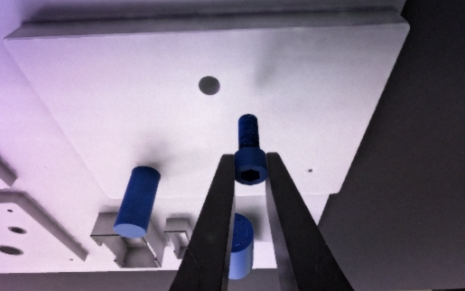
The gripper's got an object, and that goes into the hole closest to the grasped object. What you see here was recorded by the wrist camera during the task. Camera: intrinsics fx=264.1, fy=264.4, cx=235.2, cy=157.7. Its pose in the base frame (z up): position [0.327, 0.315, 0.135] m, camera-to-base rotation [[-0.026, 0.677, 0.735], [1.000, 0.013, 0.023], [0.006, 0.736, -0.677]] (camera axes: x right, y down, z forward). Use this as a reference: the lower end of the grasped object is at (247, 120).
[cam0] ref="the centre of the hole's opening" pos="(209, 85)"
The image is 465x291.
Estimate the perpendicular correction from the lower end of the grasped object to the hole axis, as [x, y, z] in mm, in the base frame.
[-8.3, -16.3, 0.0]
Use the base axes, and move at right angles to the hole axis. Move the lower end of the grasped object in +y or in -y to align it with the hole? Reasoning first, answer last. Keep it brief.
Move right ≈ -16.4 mm, along [0.01, 1.00, 0.00]
Move away from the camera ≈ -8.1 mm, along [1.00, -0.01, 0.00]
y: -16.4 × 1.0 + -8.1 × -0.01 = -16.3 mm
So: -y
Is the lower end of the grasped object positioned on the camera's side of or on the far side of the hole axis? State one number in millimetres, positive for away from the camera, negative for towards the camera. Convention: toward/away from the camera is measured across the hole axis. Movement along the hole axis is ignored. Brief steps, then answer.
Leading end at (247, 120), hole at (209, 85)
Gap along the axis ≈ 12.3 mm
Pushed straight in, it lands at (246, 102)
Its miss has a component of 15.8 px away from the camera
Scale that way ≈ 1.96 px/mm
Offset = 15.8 / 1.96 = 8.1 mm
So: 8.1
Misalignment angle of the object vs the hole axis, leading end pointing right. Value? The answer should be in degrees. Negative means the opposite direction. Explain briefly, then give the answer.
Leading end at (247, 120)
20 mm back along its center line: (249, 157)
If it were straight, that would be at (249, 155)
The difference has a component of 0.1 px right
At about 2.72 px/mm, that's 0.1 / 2.72 = 0.0 mm
Its rear end leans asin(0.0 / 20) = 0° that way
So: 0
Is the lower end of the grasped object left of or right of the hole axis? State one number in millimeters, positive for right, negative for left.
16.4
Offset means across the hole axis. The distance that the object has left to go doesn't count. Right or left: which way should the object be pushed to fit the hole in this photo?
It should be pushed to the left.
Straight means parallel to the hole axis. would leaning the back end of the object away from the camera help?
no
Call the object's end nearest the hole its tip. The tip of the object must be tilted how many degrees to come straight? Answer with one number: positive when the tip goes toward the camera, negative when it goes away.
-3°
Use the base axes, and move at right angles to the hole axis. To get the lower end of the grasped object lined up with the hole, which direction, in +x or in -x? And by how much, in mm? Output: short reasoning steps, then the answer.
Move right ≈ -16.4 mm, along [0.01, 1.00, 0.00]
Move away from the camera ≈ -8.1 mm, along [1.00, -0.01, 0.00]
x: -16.4 × 0.01 + -8.1 × 1.0 = -8.3 mm
So: -x, 8.3 mm
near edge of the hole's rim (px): (209, 76)
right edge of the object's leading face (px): (257, 120)
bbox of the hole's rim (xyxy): [198, 76, 219, 94]
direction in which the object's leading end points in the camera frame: [-0.01, -0.77, 0.64]
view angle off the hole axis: 32°
